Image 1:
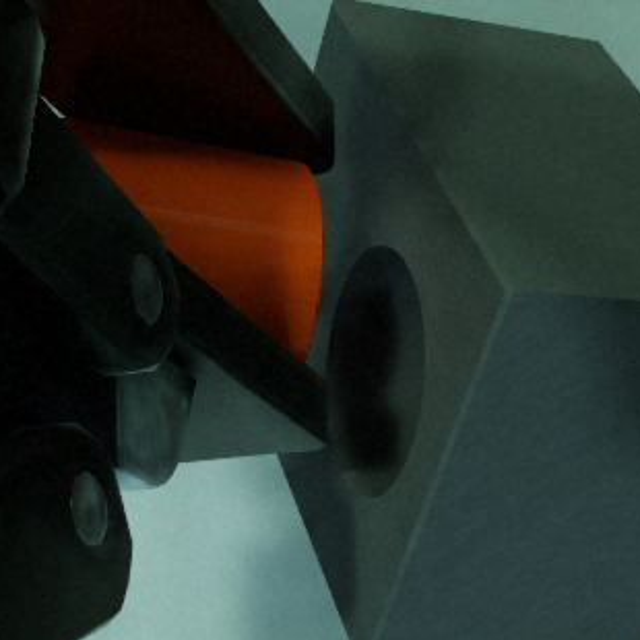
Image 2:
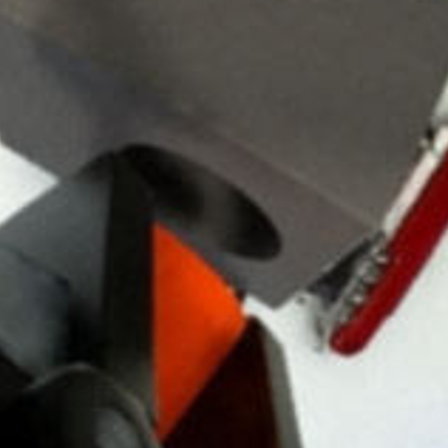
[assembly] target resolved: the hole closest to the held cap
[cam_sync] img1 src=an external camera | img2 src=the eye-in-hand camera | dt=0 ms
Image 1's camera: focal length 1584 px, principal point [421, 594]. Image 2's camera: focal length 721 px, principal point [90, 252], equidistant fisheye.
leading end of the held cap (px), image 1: [279, 294]
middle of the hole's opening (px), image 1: [371, 373]
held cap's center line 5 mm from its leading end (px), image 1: [233, 287]
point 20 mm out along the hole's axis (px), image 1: [199, 362]
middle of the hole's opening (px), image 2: [197, 205]
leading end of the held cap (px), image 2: [159, 266]
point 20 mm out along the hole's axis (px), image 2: [125, 319]
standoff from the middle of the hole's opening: 13 mm
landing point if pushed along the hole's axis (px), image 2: [211, 184]
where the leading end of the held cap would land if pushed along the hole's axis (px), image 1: [397, 304]
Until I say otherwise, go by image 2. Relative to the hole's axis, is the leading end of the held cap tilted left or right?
right
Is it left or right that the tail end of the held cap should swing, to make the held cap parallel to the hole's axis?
right
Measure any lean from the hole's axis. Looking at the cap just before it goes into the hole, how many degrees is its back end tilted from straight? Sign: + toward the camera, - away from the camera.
+2°
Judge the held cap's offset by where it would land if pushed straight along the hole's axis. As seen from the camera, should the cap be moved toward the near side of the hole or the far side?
far
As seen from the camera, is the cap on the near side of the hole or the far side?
near
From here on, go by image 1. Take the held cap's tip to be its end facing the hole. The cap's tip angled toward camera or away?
toward
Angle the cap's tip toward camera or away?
away
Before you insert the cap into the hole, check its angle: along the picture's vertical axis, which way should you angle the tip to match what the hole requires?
Up
